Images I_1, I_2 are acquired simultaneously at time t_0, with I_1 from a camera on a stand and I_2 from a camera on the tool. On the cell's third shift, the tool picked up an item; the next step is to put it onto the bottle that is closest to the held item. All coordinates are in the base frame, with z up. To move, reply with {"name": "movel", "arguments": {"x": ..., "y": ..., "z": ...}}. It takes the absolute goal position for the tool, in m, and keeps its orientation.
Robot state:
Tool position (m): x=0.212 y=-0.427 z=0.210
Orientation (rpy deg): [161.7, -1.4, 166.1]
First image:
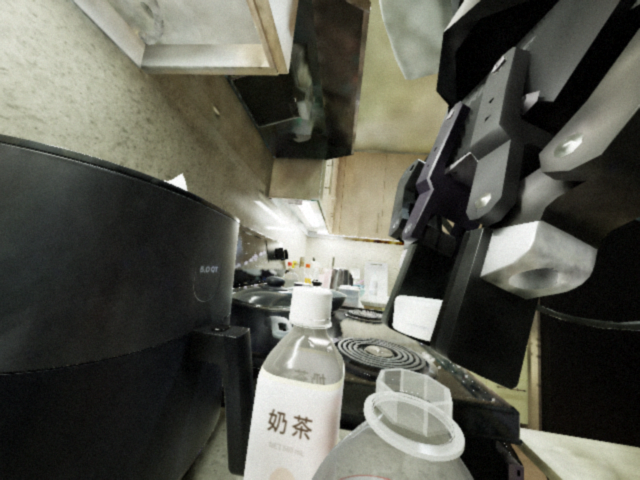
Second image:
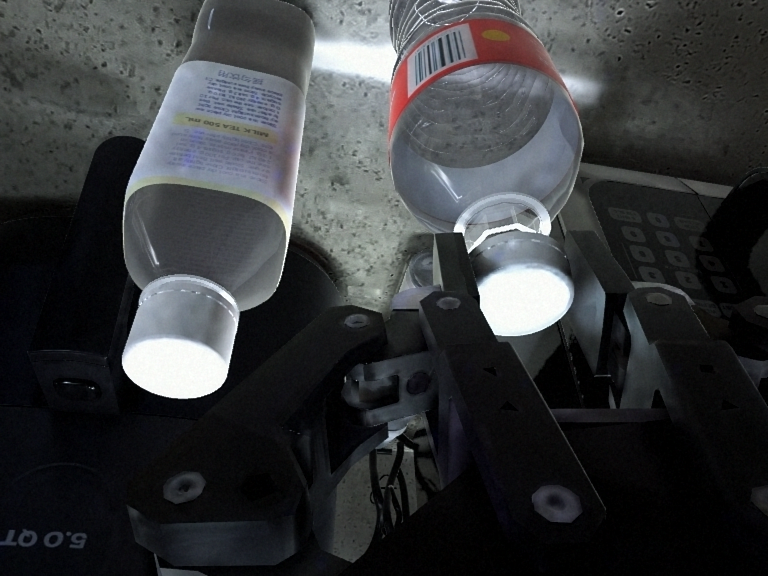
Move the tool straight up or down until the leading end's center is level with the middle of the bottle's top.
{"name": "movel", "arguments": {"x": 0.212, "y": -0.427, "z": 0.195}}

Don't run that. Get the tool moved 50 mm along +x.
{"name": "movel", "arguments": {"x": 0.262, "y": -0.427, "z": 0.210}}
